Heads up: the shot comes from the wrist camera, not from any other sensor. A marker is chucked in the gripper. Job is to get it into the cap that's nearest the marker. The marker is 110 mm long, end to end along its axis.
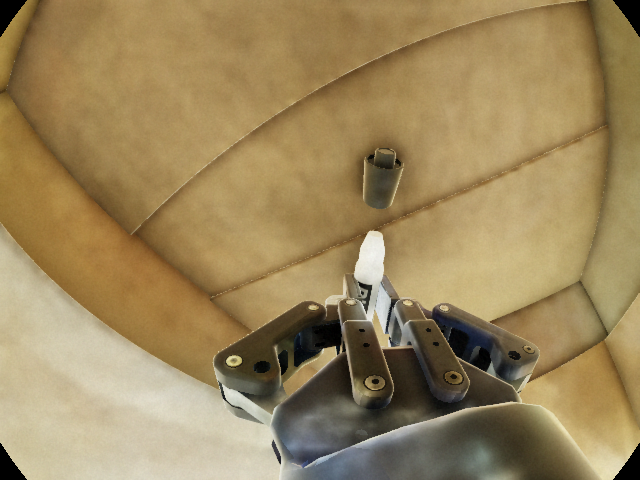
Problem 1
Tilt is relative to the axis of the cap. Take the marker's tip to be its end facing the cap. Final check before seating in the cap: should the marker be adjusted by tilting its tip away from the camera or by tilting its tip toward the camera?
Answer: It should be adjusted by tilting its tip 15° toward the camera.
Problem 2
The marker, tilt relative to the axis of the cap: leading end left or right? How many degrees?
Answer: left, 3°
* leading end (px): [375, 233]
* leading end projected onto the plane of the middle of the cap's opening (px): [381, 203]
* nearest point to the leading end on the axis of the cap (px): [371, 230]
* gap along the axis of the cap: 20.0 mm
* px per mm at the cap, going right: 1.9
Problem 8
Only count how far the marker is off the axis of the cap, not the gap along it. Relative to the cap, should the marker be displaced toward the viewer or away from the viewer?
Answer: Away from the viewer
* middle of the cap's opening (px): [377, 200]
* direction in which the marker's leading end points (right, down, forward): [0.05, -0.90, -0.44]
